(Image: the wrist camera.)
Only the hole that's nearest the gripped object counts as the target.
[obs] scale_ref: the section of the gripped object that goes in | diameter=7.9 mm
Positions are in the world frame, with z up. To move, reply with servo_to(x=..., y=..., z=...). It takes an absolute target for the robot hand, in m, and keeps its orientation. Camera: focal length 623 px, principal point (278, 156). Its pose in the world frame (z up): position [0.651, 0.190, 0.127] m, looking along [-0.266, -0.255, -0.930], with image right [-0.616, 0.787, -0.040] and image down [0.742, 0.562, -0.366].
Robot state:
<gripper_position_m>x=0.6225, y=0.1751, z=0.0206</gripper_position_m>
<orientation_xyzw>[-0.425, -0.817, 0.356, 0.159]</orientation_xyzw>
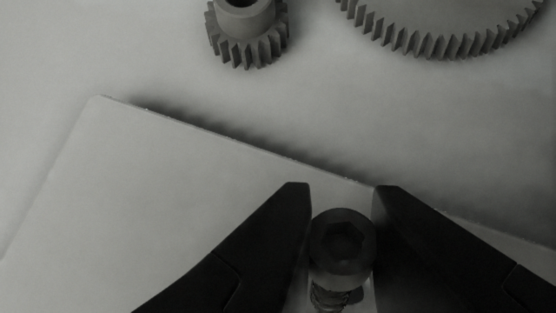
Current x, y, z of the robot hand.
x=0.6225, y=0.1751, z=0.0206

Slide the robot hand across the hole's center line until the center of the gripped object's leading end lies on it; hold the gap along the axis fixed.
servo_to(x=0.6165, y=0.1764, z=0.0206)
